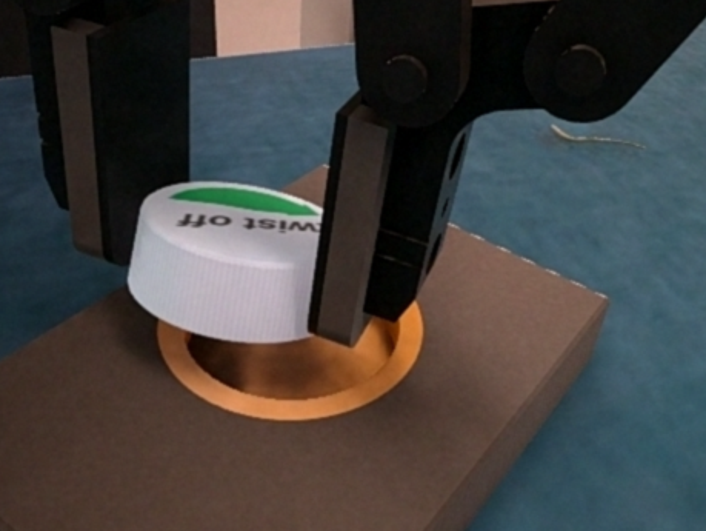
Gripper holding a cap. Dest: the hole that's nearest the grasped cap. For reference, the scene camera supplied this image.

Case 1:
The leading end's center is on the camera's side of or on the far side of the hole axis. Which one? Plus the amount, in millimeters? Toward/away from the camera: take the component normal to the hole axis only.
Camera's side, 0.5 mm
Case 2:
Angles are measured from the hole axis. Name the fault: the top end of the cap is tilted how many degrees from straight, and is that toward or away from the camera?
14 degrees away from the camera
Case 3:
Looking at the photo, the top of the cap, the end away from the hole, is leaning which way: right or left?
right
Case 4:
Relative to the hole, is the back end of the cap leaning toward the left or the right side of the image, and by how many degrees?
Toward the right side, 10 degrees
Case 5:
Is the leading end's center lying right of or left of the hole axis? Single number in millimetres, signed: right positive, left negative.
-8.9
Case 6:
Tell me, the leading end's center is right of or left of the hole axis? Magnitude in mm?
Left, 8.9 mm
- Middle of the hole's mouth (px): (293, 319)
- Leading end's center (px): (237, 290)
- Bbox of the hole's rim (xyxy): [182, 253, 399, 399]
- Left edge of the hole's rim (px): (182, 321)
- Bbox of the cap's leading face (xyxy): [127, 246, 339, 343]
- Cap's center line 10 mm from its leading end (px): (247, 232)
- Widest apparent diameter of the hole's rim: 217 px
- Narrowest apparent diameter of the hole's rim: 146 px
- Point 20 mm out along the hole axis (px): (295, 221)
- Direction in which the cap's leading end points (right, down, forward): [-0.24, 0.90, 0.37]
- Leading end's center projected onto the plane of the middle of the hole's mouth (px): (238, 322)
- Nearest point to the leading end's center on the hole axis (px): (294, 287)
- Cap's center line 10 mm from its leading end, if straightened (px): (235, 239)
